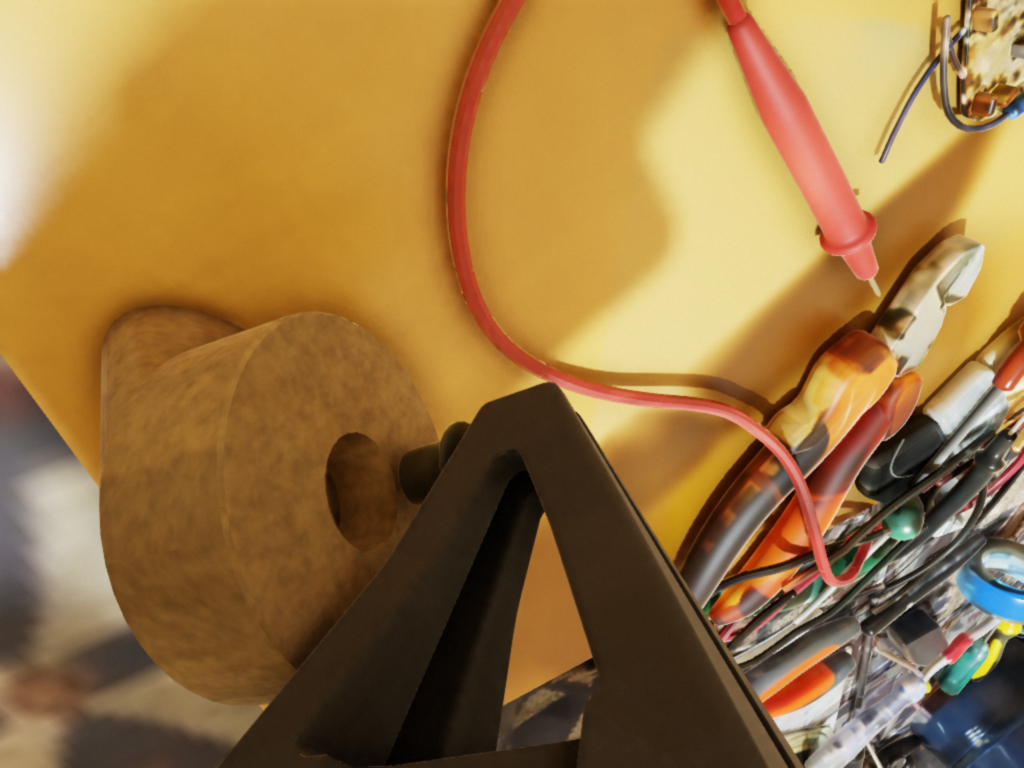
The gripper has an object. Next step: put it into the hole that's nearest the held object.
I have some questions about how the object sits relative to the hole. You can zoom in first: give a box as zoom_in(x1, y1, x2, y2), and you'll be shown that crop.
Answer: zoom_in(250, 410, 480, 640)
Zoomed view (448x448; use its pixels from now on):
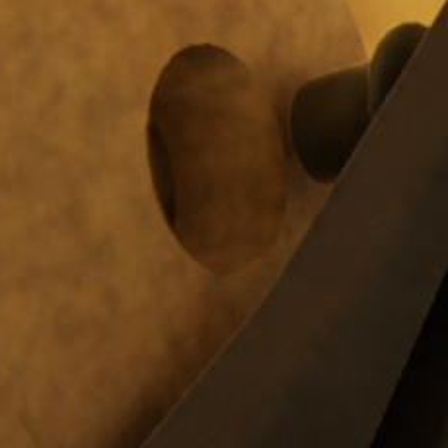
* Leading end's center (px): (321, 132)
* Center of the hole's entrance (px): (222, 157)
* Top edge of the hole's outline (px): (198, 43)
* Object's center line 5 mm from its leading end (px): (366, 122)
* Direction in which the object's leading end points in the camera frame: [-0.87, 0.24, 0.44]
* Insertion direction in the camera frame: [-0.90, 0.24, 0.36]
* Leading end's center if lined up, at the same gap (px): (255, 150)
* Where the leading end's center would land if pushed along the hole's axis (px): (290, 139)

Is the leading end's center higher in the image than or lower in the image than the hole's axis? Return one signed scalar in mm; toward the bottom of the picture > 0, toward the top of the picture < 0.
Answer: 0

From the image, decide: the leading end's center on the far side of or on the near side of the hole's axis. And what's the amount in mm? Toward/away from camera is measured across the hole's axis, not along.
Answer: 11 mm to the far side

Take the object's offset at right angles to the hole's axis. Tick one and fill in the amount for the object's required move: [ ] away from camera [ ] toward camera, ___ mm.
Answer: Toward camera, 11 mm

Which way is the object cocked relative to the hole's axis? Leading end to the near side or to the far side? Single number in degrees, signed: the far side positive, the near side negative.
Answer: 5

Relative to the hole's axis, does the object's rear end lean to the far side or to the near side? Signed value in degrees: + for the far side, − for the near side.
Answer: -5

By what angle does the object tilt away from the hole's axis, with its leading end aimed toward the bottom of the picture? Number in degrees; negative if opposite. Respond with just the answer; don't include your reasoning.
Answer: 0

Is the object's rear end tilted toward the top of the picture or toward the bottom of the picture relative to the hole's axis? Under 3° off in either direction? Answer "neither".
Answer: neither
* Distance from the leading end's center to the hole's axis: 11 mm
